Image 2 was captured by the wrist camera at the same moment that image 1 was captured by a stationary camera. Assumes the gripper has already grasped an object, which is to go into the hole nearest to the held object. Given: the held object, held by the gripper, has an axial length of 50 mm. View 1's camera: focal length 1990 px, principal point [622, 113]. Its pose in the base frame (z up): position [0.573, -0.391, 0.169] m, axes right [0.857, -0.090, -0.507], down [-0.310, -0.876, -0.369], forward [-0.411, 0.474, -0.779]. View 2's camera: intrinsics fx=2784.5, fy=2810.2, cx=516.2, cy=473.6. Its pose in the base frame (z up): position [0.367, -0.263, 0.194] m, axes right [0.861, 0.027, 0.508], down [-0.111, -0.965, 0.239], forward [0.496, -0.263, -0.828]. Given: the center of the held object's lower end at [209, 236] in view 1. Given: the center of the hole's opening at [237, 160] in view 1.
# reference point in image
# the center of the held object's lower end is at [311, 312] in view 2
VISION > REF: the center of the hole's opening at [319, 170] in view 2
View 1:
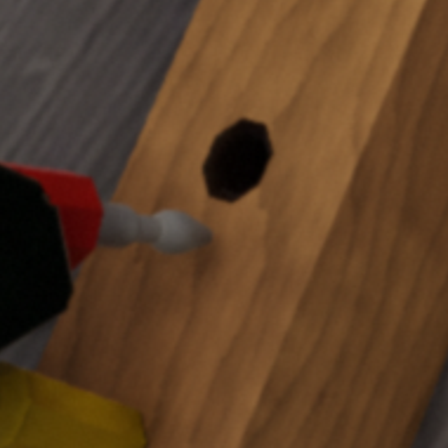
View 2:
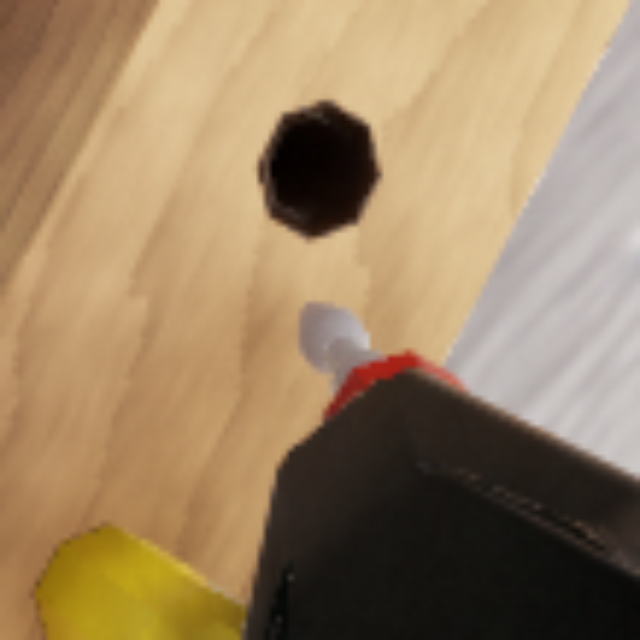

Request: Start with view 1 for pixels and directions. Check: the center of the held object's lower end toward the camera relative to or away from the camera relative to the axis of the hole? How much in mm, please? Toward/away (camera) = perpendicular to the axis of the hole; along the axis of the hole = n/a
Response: 4.2 mm toward
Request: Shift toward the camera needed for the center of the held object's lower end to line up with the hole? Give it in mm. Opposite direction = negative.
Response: -4.2
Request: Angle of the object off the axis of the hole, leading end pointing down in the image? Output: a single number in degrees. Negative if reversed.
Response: -14
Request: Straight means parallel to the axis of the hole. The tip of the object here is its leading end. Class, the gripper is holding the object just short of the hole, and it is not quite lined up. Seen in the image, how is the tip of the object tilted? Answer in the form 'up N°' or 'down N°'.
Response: up 14°
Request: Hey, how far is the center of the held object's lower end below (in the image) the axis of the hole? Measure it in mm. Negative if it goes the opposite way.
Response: +8.3
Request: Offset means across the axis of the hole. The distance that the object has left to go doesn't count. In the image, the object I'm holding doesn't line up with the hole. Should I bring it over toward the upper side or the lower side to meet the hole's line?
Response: upper
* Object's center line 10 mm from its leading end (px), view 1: [131, 227]
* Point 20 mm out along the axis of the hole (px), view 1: [101, 87]
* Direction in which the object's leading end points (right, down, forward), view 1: [0.60, 0.14, 0.79]
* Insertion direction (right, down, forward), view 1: [0.51, 0.37, 0.78]
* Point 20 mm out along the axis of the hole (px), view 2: [464, 219]
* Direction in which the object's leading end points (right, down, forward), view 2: [-0.36, -0.44, 0.82]
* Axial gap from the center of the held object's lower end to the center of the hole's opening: 2.3 mm
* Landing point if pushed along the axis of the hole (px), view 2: [296, 305]
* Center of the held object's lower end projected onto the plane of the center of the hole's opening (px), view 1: [224, 243]
